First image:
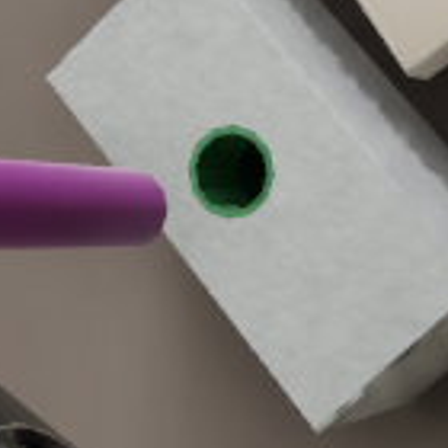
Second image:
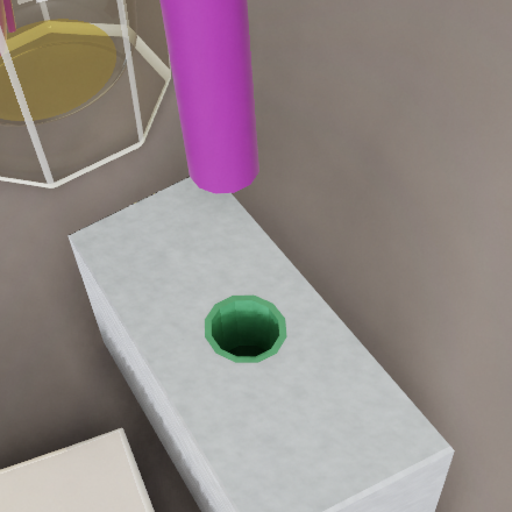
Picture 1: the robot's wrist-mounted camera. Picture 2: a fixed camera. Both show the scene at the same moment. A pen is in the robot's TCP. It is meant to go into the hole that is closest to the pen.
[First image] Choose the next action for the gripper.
Move the pen 4 mm toward the top of the picture and 2 mm to the far side. Then guide it straight in.
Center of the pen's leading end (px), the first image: (132, 208)
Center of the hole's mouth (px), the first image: (230, 171)
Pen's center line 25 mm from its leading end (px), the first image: (14, 205)
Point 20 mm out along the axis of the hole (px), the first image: (160, 169)
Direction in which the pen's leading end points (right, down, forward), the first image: [0.48, 0.13, 0.87]
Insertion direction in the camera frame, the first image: [0.49, 0.11, 0.87]
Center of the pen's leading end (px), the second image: (223, 167)
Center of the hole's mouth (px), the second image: (244, 327)
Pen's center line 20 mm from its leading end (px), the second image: (209, 45)
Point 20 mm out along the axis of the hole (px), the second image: (237, 246)
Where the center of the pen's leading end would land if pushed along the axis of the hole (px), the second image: (237, 301)
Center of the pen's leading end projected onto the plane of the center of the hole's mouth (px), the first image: (244, 206)
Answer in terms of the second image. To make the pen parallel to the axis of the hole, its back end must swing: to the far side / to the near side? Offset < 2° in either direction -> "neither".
neither
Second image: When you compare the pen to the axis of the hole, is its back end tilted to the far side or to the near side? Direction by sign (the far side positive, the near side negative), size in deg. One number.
-1
